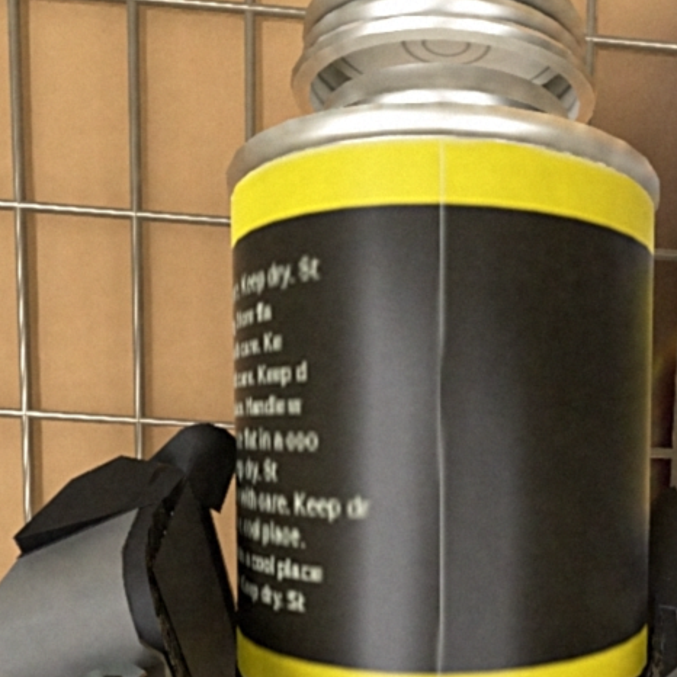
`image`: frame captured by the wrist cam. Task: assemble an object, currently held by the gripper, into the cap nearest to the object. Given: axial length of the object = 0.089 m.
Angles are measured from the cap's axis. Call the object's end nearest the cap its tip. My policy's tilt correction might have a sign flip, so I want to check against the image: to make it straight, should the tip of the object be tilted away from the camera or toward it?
The tip should be tilted toward the camera.

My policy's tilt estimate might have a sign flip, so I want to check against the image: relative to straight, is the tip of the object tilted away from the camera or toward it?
The tip is tilted away from the camera.

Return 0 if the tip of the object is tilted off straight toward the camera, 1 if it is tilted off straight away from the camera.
1
